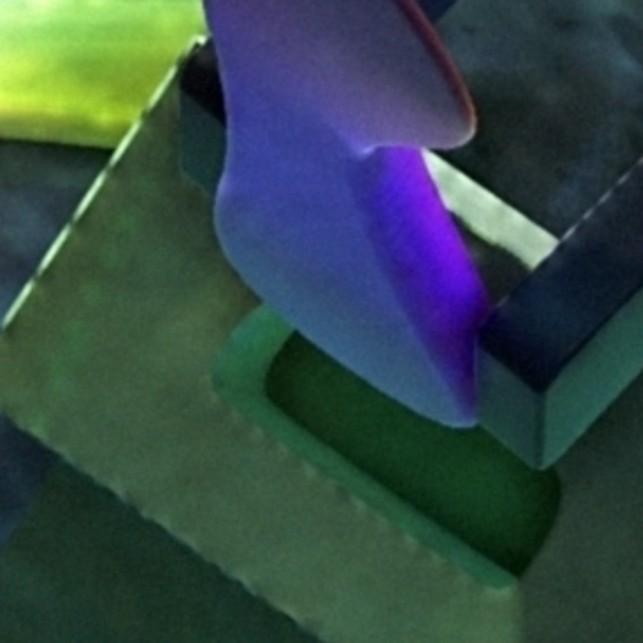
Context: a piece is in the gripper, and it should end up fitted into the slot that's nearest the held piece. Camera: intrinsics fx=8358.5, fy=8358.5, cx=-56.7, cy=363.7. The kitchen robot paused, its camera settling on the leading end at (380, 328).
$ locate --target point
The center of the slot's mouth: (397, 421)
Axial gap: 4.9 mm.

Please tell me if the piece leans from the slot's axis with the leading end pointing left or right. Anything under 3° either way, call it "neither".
Left
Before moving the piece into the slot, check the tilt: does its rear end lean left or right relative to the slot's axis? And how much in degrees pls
9° right
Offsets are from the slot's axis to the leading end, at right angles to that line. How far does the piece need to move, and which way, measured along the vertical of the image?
6.9 mm toward the bottom
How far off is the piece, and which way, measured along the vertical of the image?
6.9 mm toward the top
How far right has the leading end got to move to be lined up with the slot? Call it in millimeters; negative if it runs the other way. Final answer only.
0.3
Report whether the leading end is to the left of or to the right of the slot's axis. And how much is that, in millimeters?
0.3 mm left
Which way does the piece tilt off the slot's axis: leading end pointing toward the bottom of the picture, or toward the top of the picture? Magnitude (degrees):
10° down
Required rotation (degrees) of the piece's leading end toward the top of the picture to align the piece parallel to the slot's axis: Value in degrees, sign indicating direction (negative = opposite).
10
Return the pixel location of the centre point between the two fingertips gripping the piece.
(352, 279)
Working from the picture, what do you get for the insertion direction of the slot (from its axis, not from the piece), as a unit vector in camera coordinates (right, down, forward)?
[0.26, 0.04, 0.96]
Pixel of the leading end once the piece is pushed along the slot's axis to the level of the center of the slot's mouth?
(394, 331)
